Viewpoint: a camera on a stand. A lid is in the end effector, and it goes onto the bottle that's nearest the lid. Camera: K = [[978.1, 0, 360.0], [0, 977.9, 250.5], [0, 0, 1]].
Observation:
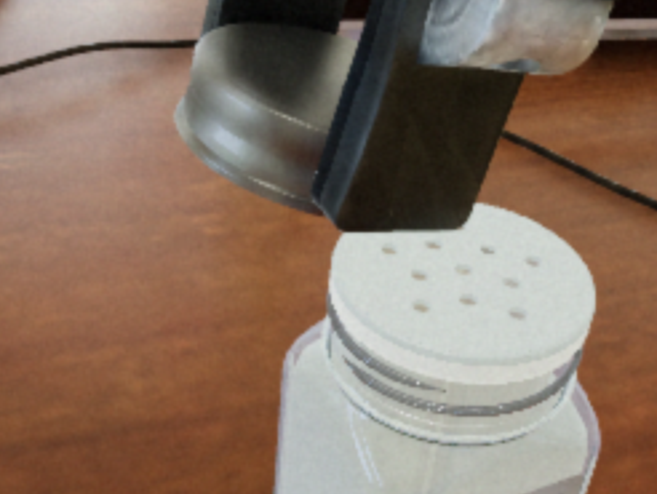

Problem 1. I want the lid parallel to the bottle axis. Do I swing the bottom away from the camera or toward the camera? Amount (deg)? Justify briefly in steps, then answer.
Bottom at (320, 150)
10 mm back along its center line: (337, 90)
If it were straight, that would be at (325, 90)
The difference has a component of 3.9 px away from the camera
At about 3.1 px/mm, that's 3.9 / 3.1 = 1.3 mm
Its top leans asin(1.3 / 10) = 7° that way, so its bottom points toward the camera
Final answer: away, 7 deg
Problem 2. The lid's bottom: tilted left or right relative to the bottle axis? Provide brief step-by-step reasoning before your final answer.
Bottom at (320, 150)
10 mm back along its center line: (337, 90)
If it were straight, that would be at (325, 90)
The difference has a component of 11.7 px right
At about 6.78 px/mm, that's 11.7 / 6.78 = 1.7 mm
Its top leans asin(1.7 / 10) = 10° that way, so its bottom points left
Final answer: left
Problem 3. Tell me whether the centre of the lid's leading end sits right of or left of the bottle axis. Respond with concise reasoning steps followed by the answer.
Bottom at (320, 150), bottle at (464, 269)
Gap along the axis ≈ 10.7 mm
Pushed straight on, it lands at (315, 208)
Its miss has a component of 155.3 px left
Scale that way ≈ 6.49 px/mm
Offset = 155.3 / 6.49 = 23.9 mm
Final answer: left
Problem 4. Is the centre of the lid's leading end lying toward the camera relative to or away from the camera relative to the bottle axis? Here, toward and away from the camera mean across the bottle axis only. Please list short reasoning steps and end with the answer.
Bottom at (320, 150), bottle at (464, 269)
Gap along the axis ≈ 10.7 mm
Pushed straight on, it lands at (315, 208)
Its miss has a component of 40.1 px away from the camera
Scale that way ≈ 3.68 px/mm
Offset = 40.1 / 3.68 = 10.9 mm
Final answer: away
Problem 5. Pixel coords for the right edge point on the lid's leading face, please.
(460, 192)
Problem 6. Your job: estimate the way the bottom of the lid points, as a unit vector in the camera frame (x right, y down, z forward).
[-0.28, 0.84, 0.47]
